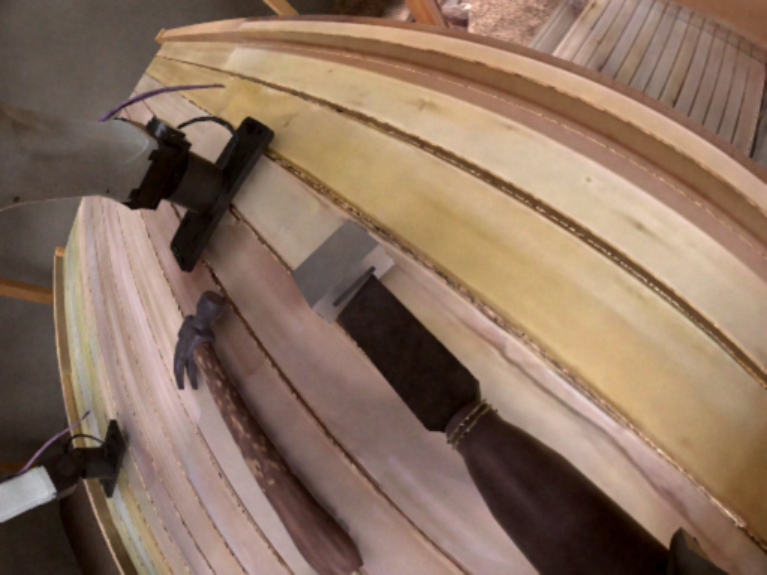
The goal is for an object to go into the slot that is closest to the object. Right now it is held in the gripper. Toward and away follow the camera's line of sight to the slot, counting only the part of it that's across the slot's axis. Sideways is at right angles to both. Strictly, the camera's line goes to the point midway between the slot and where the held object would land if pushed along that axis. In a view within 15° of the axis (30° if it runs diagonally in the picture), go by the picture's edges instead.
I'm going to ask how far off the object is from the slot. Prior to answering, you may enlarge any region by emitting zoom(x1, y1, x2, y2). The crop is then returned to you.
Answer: zoom(260, 220, 490, 450)
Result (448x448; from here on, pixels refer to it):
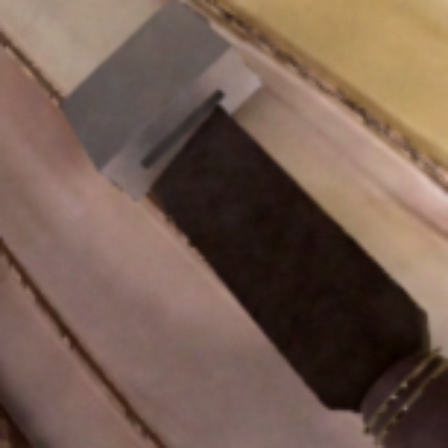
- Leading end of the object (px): [183, 146]
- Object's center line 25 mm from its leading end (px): [218, 185]
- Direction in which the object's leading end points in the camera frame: [-0.49, -0.47, 0.73]
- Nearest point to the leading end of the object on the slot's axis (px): [187, 135]
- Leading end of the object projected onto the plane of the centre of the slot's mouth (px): [178, 140]
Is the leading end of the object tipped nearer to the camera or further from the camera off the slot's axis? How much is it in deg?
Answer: 0 deg
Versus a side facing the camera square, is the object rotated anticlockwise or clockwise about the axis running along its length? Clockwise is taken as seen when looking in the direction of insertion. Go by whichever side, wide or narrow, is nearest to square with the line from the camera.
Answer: Anticlockwise
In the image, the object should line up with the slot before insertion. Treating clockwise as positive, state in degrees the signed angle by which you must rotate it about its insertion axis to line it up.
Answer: +9°
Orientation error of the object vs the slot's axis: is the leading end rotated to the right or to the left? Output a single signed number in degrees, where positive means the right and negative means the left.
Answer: -1
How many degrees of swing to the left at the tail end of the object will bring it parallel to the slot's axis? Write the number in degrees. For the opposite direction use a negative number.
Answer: 1
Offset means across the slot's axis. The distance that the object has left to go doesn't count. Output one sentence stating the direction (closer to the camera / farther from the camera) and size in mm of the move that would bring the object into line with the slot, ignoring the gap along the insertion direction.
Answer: Move it 2.7 mm closer to the camera.
